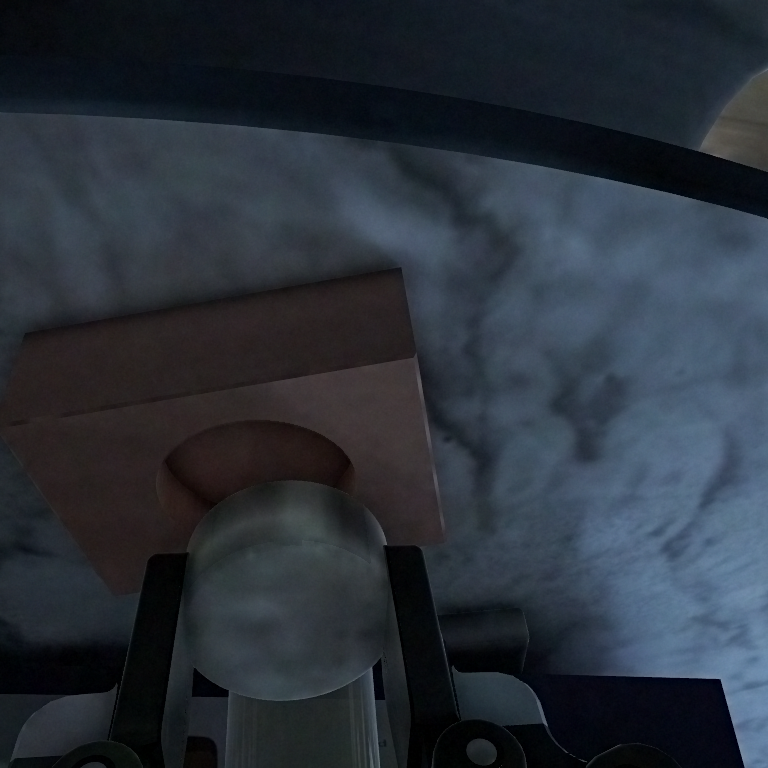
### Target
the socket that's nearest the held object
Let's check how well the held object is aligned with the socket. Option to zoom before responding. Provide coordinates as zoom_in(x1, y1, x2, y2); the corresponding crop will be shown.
zoom_in(20, 220, 460, 660)
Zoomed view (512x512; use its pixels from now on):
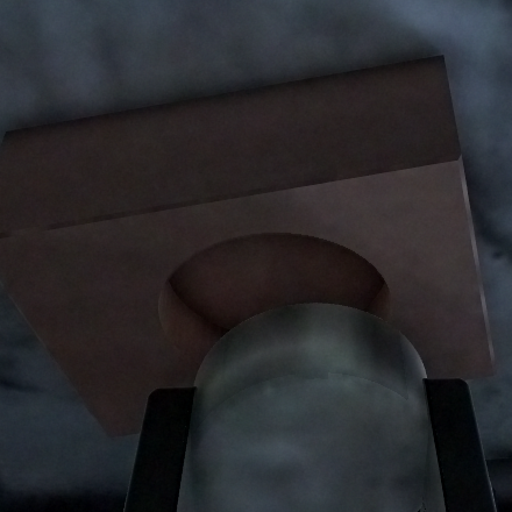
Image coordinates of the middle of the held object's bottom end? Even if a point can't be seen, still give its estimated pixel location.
(312, 397)
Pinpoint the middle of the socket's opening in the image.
(277, 313)
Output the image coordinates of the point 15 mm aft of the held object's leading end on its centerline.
(313, 467)
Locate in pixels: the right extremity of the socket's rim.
(392, 312)
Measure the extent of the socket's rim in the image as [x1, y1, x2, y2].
[158, 232, 391, 381]
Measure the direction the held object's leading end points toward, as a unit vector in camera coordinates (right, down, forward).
[-0.12, -0.49, 0.87]
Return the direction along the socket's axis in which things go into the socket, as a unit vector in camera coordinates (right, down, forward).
[-0.09, -0.68, 0.72]
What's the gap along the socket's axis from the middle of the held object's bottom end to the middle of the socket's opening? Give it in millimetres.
12 mm
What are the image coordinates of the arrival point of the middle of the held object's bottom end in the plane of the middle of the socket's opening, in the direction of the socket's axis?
(311, 335)
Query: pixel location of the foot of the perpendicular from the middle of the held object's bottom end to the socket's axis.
(275, 376)
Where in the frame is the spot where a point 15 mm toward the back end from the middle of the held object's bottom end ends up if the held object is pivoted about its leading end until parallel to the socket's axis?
(312, 483)
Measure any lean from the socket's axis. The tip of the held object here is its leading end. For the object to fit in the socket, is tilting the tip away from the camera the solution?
No
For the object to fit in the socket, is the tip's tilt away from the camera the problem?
Yes
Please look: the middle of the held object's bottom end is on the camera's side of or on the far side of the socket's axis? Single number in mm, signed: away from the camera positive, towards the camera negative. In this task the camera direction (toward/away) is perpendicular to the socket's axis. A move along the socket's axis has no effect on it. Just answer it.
6
